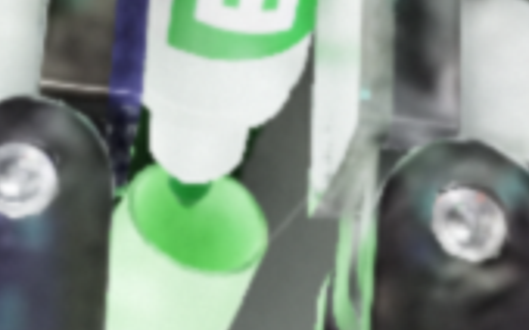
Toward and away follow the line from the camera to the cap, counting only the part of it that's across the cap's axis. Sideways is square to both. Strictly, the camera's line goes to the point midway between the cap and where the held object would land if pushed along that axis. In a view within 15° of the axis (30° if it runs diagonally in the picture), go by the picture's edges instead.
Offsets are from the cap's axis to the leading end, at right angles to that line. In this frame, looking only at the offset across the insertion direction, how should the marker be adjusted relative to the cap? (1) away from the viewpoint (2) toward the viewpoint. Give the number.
1
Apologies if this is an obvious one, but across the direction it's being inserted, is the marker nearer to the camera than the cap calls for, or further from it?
nearer
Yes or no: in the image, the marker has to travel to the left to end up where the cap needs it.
No
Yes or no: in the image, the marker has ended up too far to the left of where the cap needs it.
Yes
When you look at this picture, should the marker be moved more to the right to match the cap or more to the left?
right
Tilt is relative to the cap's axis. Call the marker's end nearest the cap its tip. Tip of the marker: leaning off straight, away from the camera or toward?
Away
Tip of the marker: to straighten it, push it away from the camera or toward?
Toward
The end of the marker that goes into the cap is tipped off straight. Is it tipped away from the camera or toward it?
away
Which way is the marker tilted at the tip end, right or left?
Right
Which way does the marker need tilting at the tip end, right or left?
Left
